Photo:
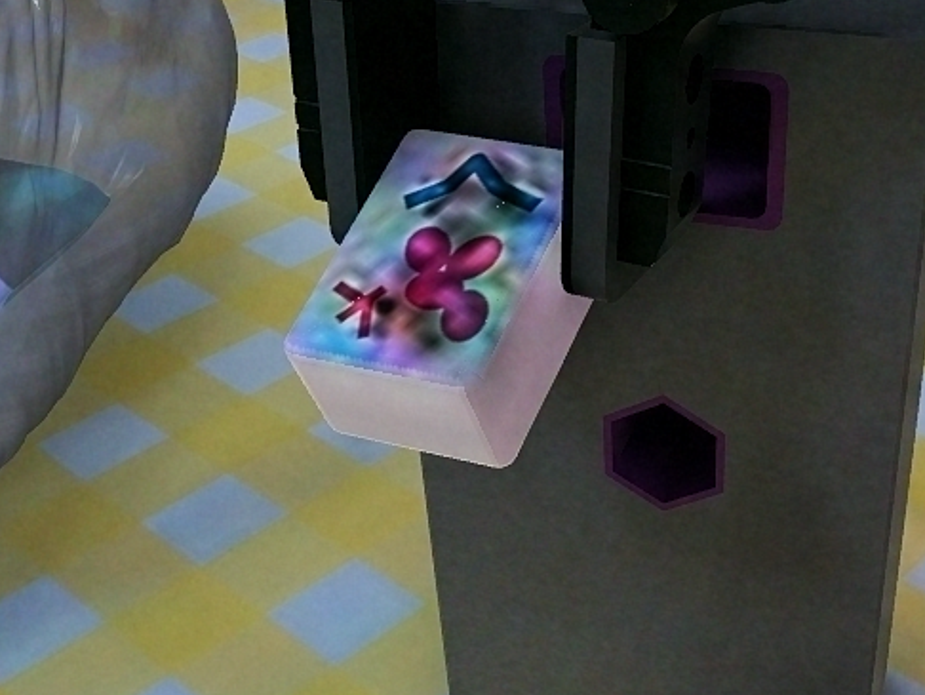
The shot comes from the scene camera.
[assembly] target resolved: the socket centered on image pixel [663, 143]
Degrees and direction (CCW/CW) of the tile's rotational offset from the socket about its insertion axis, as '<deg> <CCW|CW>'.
3.0 CCW

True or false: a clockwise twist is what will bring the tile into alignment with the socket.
True

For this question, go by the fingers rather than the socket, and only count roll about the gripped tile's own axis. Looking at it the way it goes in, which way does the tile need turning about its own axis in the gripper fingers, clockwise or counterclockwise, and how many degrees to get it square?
2.8° clockwise

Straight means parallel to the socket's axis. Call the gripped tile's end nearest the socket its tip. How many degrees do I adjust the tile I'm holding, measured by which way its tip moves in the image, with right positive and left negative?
-6.8°

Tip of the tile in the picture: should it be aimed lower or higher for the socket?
lower

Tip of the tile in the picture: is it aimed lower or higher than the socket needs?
higher

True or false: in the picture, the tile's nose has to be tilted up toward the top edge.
False

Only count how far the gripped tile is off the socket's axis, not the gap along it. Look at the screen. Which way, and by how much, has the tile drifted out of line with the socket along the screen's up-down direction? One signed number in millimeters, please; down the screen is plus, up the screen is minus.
+5 mm

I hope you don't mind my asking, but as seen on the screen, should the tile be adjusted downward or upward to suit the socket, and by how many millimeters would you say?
Upward, 5 mm

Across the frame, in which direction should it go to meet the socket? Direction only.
right
